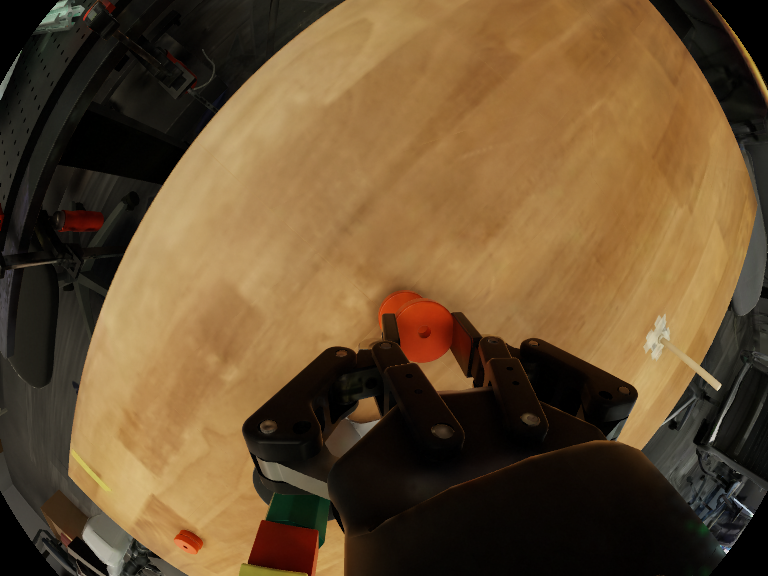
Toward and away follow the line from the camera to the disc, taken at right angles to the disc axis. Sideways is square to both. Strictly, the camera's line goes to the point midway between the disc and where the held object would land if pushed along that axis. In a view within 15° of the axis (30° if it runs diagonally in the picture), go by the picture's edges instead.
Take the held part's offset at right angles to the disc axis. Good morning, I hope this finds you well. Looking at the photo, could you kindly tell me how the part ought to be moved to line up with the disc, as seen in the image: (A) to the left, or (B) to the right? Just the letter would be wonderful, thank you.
A
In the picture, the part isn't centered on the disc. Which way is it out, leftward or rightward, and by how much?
Rightward, 6 mm
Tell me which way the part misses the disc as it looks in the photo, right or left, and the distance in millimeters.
Right, 6 millimeters
